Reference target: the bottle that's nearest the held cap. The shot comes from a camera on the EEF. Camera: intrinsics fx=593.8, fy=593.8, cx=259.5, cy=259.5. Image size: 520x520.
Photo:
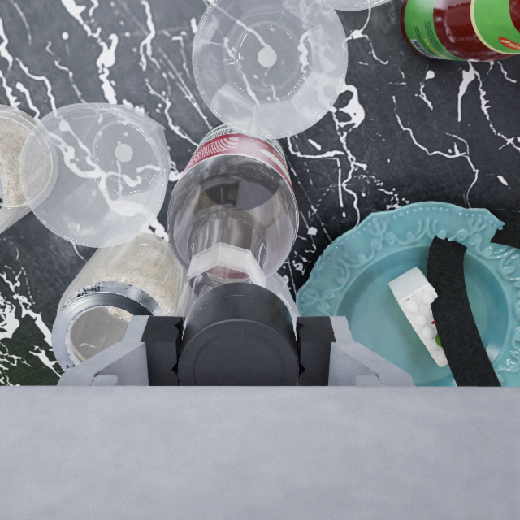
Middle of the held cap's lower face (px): (239, 329)
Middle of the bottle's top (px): (222, 302)
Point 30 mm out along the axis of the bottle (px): (216, 345)
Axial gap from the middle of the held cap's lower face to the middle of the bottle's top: 14 mm
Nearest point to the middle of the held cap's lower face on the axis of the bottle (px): (219, 321)
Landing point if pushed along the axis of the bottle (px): (240, 310)
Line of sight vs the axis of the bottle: 24.2°
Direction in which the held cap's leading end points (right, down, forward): [-0.02, -0.40, 0.92]
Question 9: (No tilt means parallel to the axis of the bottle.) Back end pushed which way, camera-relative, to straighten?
Toward the camera.
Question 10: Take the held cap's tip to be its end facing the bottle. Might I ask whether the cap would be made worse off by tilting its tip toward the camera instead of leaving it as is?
Yes
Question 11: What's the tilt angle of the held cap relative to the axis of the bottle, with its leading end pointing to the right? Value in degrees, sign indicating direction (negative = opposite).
-0.9
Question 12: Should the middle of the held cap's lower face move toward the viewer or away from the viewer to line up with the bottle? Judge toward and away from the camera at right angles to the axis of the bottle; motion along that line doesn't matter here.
Toward
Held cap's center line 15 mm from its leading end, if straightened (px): (238, 353)
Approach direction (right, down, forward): [-0.01, -0.34, 0.94]
